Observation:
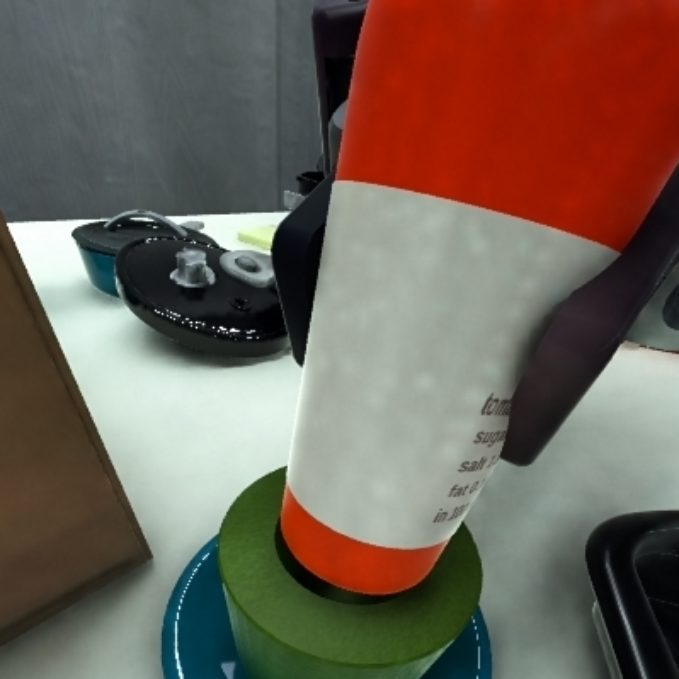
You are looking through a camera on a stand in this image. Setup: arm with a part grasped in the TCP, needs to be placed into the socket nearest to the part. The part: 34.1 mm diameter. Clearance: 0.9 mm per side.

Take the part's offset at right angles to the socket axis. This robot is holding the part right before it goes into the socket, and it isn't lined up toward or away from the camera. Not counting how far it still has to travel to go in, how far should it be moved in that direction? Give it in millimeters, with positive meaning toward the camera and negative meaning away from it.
-3.7 mm
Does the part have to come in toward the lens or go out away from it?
out
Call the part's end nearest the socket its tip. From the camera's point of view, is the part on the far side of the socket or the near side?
The near side
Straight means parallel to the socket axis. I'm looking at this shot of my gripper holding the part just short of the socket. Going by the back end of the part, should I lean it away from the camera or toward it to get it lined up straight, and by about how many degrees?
Toward the camera, 8.9°
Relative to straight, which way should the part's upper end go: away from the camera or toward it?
Its upper end should go toward the camera.
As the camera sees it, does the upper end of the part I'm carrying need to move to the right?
No
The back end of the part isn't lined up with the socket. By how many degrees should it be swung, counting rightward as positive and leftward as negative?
-4.2°
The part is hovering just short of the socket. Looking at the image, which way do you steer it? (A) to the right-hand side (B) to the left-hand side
B
